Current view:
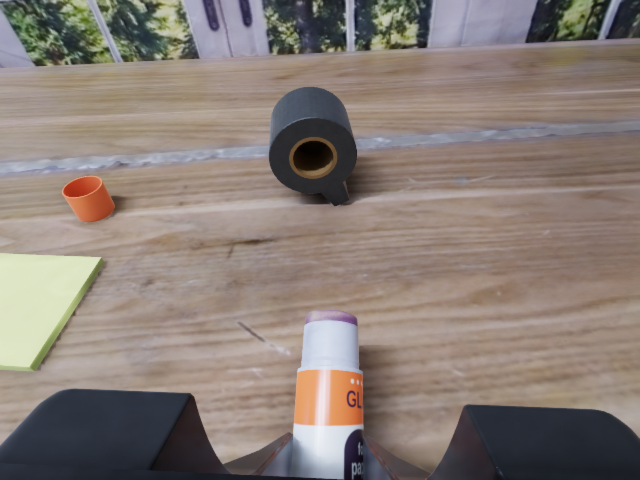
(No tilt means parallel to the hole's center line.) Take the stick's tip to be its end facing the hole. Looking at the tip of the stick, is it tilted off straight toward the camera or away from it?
Toward
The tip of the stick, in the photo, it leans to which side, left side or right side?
right
